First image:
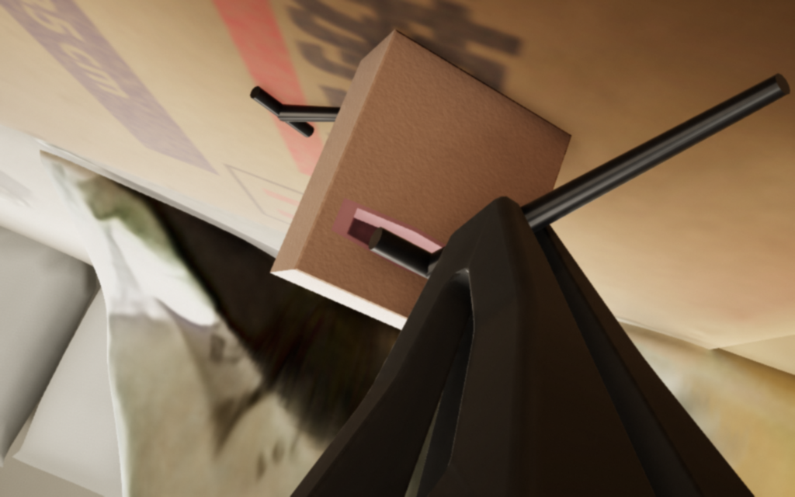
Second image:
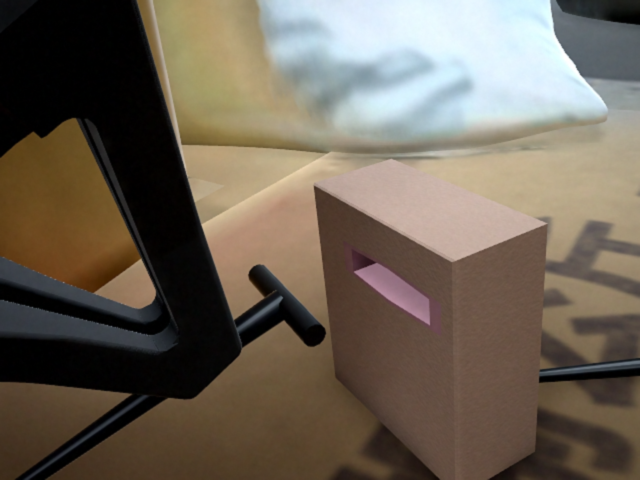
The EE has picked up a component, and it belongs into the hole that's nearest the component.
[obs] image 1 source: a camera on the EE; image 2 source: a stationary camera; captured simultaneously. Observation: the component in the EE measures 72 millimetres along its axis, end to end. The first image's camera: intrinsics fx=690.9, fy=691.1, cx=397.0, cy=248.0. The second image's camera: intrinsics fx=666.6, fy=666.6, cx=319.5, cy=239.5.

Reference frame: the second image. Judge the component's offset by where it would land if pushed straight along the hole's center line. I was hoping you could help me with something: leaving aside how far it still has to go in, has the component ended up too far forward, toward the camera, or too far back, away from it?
forward

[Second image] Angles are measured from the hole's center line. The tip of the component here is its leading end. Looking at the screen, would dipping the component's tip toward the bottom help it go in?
Yes

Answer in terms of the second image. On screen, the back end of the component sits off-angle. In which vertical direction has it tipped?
Down

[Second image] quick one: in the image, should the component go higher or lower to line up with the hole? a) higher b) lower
b

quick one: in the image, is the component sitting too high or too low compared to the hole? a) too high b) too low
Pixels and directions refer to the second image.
a

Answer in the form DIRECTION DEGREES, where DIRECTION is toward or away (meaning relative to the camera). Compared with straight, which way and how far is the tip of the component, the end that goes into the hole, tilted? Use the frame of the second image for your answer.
toward 13.7
